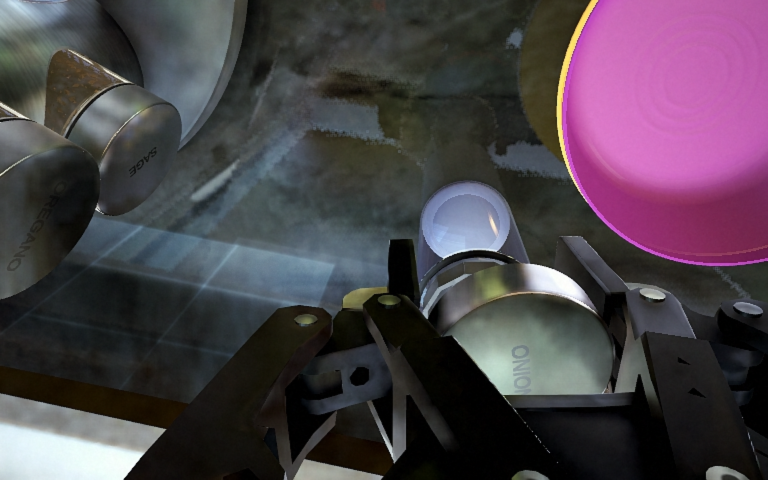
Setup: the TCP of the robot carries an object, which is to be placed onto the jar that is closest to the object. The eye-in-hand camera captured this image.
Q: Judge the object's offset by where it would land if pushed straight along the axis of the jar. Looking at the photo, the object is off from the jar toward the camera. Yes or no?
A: Yes
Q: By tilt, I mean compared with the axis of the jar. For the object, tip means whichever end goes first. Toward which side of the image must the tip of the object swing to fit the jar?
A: Right
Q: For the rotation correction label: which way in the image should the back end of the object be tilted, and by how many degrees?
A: Left, 6°
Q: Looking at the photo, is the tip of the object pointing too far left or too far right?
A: It's pointing too far left.
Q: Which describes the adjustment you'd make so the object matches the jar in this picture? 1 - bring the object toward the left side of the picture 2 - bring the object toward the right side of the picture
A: 1
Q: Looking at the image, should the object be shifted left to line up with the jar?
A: Yes
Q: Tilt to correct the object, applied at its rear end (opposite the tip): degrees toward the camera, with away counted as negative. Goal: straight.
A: 3°
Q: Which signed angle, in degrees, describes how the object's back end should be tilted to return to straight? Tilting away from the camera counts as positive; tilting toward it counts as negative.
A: -3°
